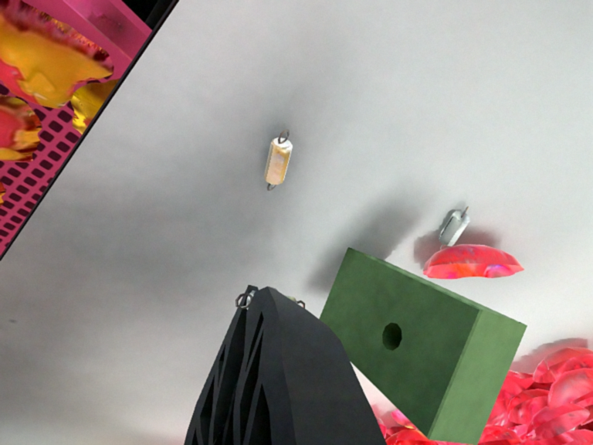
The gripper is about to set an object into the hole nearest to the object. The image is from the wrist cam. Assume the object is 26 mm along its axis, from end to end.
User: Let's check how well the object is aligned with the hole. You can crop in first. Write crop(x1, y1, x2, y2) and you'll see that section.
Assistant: crop(200, 140, 450, 390)
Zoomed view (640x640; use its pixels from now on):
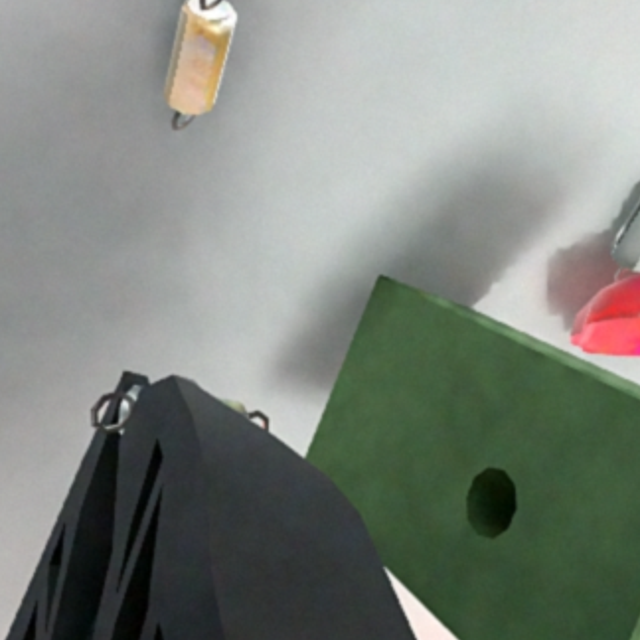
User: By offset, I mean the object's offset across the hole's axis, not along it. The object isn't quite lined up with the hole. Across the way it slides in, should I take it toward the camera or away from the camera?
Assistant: toward
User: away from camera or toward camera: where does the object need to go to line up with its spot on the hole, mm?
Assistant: toward camera, 11.0 mm
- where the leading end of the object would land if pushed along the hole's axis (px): [440, 479]
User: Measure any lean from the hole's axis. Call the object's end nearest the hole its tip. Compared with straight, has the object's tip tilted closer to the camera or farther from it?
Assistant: Farther from the camera.
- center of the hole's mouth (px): [490, 502]
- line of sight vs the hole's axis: 46°
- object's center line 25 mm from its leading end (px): [101, 410]
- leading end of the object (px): [268, 432]
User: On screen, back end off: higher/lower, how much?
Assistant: Lower, 6°
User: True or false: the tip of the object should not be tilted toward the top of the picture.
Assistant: True
